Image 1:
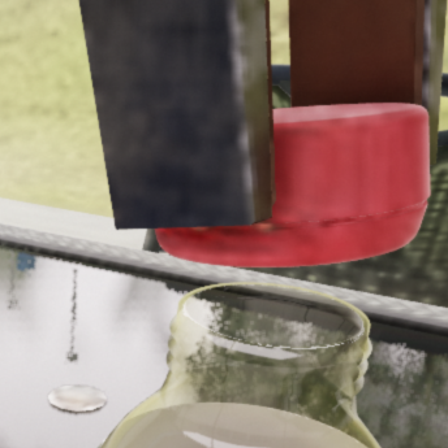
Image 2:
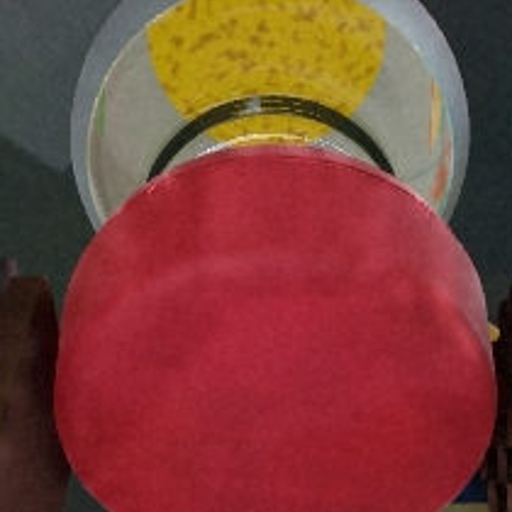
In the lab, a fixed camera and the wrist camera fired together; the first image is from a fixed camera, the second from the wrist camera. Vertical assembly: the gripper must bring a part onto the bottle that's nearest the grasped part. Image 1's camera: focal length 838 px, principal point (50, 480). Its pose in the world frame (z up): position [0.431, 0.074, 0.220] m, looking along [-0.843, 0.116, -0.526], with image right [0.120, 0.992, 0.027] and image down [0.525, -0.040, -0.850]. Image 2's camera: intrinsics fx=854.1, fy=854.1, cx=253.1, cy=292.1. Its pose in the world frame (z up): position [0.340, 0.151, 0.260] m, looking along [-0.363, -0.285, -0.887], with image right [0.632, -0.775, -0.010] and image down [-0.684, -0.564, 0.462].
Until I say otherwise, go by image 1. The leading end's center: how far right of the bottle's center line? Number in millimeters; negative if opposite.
-0.3

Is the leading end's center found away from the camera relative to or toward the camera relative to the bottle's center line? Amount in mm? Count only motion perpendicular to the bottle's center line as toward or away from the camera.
Away, 0.1 mm

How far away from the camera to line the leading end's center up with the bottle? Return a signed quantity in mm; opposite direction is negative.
-0.1

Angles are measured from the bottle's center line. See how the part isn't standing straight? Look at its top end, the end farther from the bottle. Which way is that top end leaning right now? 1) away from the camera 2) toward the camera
1

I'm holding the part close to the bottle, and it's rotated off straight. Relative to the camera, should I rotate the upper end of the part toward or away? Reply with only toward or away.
toward
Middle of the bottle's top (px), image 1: (272, 312)
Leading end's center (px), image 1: (282, 242)
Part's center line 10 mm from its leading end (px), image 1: (285, 172)
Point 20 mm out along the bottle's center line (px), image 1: (295, 181)
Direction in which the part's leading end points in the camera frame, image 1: [0.08, 0.90, 0.43]
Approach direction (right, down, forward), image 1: [-0.03, 0.85, 0.53]
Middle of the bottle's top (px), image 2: (271, 257)
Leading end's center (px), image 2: (272, 306)
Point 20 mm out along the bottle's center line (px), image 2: (273, 351)
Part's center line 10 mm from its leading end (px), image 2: (274, 373)
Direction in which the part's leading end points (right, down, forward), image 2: [0.01, -0.59, 0.81]
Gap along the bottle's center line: 11.0 mm
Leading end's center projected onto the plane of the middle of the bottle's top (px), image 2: (271, 259)
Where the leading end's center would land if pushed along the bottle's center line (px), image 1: (270, 312)
